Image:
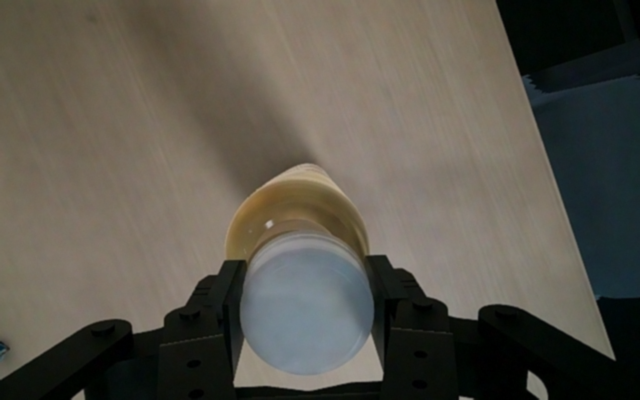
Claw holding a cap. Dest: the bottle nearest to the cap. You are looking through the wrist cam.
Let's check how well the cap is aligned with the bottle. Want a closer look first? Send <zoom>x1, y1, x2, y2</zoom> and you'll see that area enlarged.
<zoom>170, 140, 420, 390</zoom>
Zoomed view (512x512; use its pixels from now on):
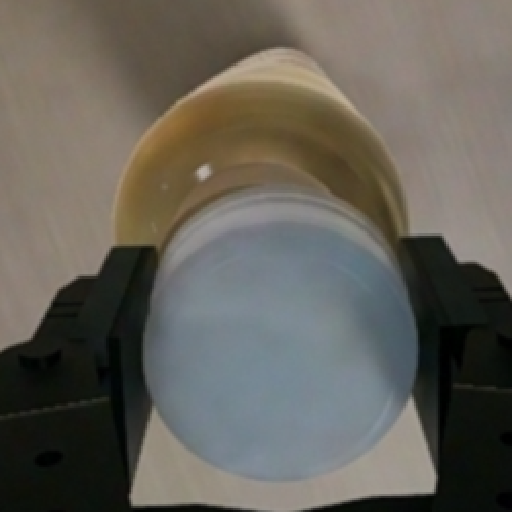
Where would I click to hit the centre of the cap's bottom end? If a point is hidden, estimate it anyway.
(279, 306)
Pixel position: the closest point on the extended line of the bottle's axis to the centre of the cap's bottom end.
(256, 296)
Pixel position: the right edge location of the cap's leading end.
(405, 309)
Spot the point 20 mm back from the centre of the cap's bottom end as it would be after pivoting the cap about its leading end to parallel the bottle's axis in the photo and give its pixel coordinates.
(279, 350)
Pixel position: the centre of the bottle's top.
(257, 289)
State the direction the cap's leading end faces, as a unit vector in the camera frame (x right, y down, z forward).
[-0.05, -0.19, 0.98]
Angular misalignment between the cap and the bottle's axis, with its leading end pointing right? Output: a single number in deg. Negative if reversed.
-1.1
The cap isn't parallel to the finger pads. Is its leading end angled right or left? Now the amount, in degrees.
Left, 0.4 degrees
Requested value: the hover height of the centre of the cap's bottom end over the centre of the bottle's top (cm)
0.41 cm
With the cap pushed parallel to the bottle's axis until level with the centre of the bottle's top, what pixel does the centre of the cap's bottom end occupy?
(279, 299)
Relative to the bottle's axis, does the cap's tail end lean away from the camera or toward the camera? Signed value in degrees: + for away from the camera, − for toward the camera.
4.5
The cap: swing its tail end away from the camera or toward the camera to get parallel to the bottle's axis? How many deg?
Toward, 4.5 degrees
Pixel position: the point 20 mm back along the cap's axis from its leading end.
(281, 360)
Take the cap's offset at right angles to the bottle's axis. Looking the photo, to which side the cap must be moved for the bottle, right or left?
Left
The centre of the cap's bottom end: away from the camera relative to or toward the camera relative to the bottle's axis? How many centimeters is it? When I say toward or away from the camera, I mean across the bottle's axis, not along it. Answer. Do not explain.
Away, 0.16 cm
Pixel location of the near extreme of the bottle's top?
(261, 183)
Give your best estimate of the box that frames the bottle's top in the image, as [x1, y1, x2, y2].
[151, 184, 363, 391]
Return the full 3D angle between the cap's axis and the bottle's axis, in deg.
4.6 degrees
